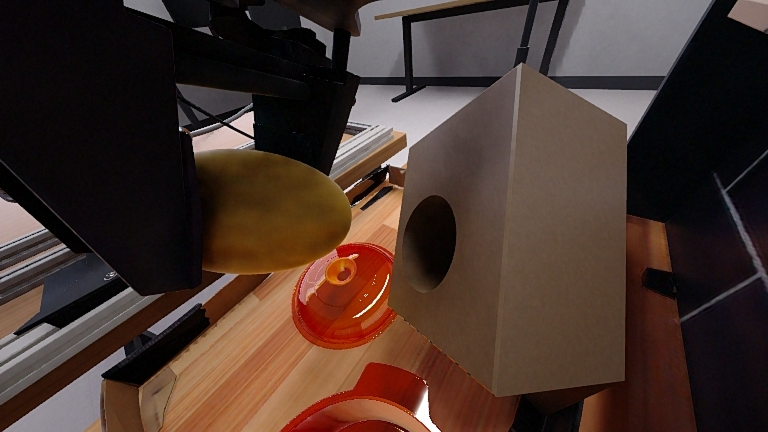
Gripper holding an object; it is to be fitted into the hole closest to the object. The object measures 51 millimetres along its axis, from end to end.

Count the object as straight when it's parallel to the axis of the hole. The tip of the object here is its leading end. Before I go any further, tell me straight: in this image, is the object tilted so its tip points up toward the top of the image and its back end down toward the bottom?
Yes
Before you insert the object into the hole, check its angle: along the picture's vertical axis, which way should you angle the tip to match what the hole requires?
Down
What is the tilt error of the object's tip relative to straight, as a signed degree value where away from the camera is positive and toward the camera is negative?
-7°
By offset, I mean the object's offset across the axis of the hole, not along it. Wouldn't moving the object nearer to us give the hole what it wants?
No
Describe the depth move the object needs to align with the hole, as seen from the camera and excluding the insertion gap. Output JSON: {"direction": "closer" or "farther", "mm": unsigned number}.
{"direction": "farther", "mm": 3.3}
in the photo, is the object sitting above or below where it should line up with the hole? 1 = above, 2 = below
1
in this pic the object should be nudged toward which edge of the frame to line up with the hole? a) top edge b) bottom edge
b
